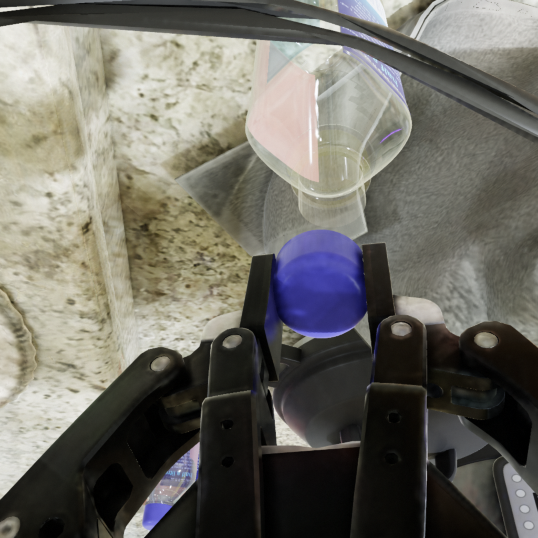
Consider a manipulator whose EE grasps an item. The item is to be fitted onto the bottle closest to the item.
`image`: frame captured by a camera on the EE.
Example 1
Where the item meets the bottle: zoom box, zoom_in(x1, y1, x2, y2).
zoom_in(240, 100, 490, 350)
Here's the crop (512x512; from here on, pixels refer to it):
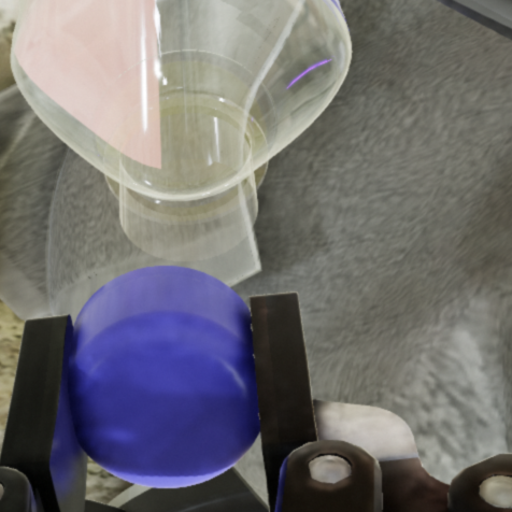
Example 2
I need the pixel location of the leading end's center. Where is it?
x=164, y=351
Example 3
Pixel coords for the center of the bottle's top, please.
x=188, y=212
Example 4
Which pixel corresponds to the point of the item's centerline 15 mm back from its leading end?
x=165, y=398
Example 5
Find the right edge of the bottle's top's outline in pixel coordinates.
x=258, y=209
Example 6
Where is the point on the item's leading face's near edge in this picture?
x=160, y=264
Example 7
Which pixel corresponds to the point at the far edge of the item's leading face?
x=168, y=431
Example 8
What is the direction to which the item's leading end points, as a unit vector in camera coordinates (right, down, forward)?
[0.08, -0.47, 0.88]
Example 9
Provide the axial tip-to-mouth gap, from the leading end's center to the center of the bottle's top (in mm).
34
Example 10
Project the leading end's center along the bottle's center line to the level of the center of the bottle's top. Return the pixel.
x=161, y=213
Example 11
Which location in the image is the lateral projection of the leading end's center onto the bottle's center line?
x=195, y=351
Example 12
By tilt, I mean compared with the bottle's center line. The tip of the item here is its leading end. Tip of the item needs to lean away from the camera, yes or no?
No
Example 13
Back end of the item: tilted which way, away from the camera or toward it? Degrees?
Toward the camera, 21.1°
